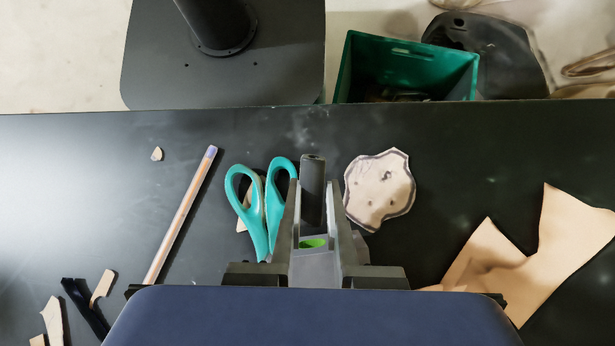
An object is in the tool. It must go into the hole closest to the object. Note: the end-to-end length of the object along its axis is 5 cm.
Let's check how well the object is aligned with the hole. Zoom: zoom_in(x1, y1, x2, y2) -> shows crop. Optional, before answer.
zoom_in(240, 140, 390, 290)
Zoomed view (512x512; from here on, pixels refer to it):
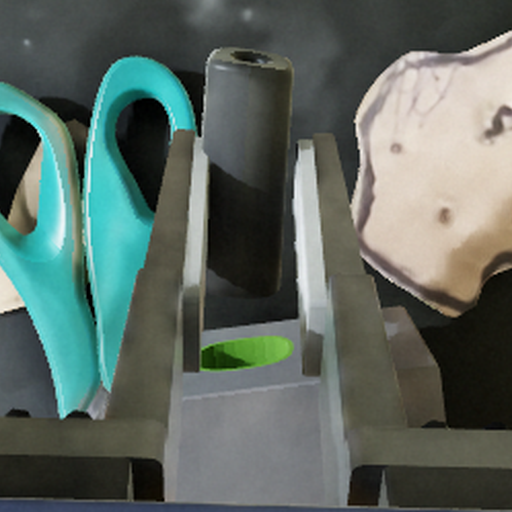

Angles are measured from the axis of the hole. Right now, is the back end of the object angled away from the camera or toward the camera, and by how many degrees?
Toward the camera, 14 degrees

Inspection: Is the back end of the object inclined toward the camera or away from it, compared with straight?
The back end is inclined 14° toward the camera.

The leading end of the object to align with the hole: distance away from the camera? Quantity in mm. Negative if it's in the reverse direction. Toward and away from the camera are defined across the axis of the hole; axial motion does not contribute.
5.7

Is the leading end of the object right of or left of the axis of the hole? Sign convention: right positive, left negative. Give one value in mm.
0.6

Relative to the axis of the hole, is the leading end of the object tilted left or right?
Left

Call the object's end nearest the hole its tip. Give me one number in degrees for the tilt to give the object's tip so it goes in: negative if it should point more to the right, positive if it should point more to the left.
-11°
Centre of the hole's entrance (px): [243, 353]
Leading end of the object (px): [236, 280]
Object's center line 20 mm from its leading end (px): [242, 193]
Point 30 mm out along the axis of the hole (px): [225, 218]
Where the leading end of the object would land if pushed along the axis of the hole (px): [246, 361]
